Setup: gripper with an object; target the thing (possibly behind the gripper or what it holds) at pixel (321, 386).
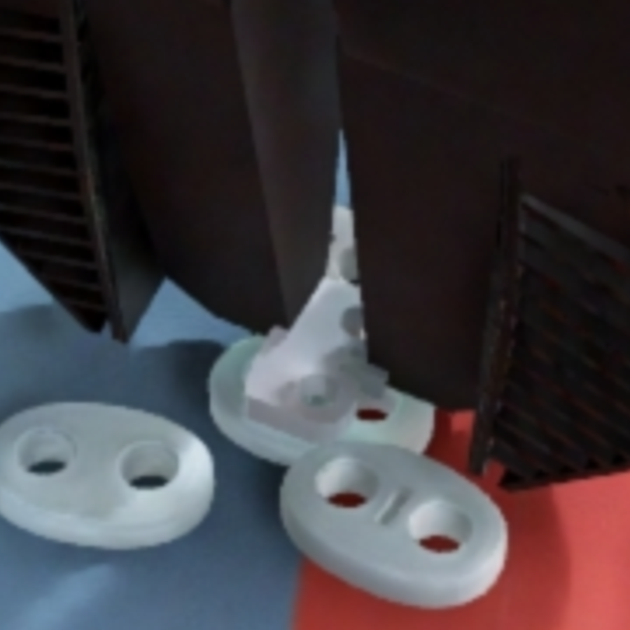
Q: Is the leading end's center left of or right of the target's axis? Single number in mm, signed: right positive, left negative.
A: 0.4
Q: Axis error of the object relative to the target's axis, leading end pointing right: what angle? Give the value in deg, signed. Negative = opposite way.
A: -5
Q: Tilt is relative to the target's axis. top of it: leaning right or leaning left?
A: right
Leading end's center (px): [326, 373]
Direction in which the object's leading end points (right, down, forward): [-0.08, 0.60, 0.79]
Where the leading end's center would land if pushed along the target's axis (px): [325, 386]
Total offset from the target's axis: 0.4 mm
